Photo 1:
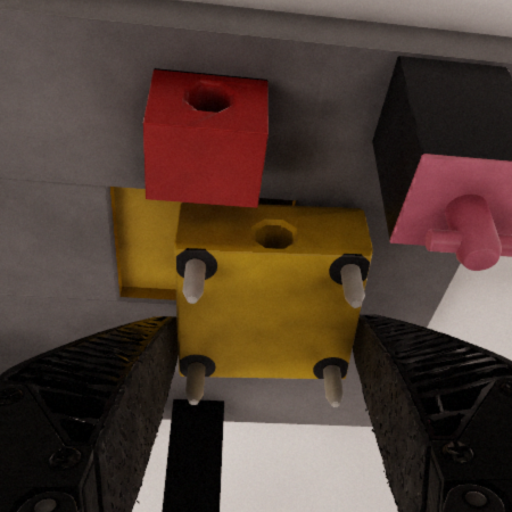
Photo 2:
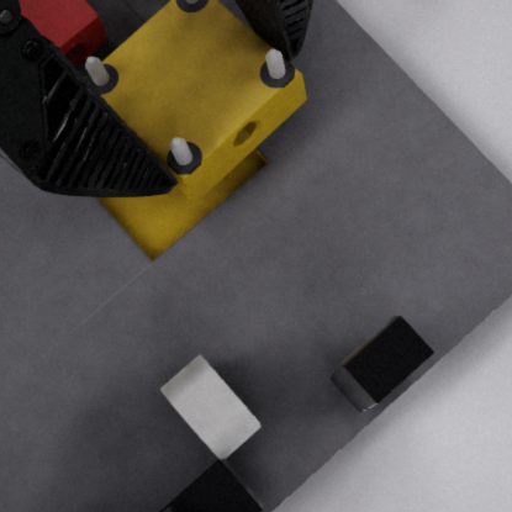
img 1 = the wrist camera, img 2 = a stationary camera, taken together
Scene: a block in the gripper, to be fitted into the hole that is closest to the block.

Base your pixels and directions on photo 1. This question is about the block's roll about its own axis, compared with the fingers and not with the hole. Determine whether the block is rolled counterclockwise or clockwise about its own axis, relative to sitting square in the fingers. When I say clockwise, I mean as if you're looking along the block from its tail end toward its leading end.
clockwise
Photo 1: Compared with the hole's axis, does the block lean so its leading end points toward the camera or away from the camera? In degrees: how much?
away, 9.4 degrees
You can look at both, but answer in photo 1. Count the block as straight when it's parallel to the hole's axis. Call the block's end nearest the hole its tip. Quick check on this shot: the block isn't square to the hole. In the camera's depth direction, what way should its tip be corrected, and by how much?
Toward the camera, 9.4°
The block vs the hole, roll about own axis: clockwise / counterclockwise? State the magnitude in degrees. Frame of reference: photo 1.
counterclockwise, 2.8 degrees
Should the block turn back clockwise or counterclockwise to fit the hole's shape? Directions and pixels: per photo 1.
clockwise
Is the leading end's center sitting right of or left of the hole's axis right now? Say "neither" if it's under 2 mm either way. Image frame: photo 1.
right
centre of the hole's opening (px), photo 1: (200, 255)
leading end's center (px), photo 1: (267, 270)
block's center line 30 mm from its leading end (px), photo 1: (269, 355)
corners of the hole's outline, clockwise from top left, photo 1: (106, 187), (298, 201), (276, 309), (117, 300)
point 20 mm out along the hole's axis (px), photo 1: (195, 315)
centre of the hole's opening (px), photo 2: (160, 154)
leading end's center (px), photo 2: (200, 105)
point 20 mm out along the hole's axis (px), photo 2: (153, 134)
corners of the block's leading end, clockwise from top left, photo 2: (97, 109), (205, 12), (307, 102), (196, 205)
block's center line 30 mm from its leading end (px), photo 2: (180, 56)
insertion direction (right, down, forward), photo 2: [0.01, 0.19, 0.98]
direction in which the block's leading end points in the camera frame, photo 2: [0.12, 0.30, 0.95]
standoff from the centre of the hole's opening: 5.4 mm
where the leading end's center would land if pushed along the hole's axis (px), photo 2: (202, 111)
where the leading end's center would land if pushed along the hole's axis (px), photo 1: (267, 254)
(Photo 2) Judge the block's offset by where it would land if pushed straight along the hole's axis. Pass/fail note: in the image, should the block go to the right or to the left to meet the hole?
To the left
